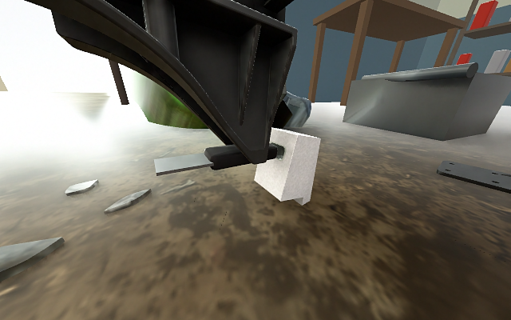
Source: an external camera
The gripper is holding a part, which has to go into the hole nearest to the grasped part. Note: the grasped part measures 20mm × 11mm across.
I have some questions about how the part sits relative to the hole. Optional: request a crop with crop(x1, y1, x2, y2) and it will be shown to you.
crop(170, 100, 300, 230)
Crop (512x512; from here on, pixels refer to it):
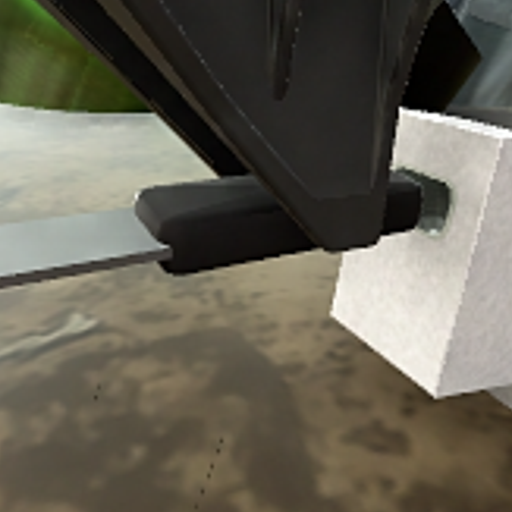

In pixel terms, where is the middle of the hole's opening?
[417, 199]

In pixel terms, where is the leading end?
[400, 193]

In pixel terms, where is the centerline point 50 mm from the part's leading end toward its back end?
[179, 227]

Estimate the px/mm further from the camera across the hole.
2.9

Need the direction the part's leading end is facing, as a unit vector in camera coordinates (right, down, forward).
[0.84, -0.16, 0.52]

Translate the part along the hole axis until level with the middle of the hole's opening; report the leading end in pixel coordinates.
[426, 194]

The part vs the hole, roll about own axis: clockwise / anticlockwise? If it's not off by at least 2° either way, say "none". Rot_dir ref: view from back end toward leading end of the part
clockwise

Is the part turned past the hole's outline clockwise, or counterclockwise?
clockwise

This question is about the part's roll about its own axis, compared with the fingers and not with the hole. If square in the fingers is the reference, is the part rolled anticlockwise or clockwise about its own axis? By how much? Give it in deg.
clockwise, 10°

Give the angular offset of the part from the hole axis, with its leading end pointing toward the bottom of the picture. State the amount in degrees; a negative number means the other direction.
-10

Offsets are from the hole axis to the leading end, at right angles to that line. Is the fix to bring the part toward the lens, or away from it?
Away from the lens, 3 mm.

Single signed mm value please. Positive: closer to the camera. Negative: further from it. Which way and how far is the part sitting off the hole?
3

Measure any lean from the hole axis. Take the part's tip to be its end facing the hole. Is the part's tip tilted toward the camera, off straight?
Yes.

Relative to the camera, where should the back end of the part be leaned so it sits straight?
Toward the camera
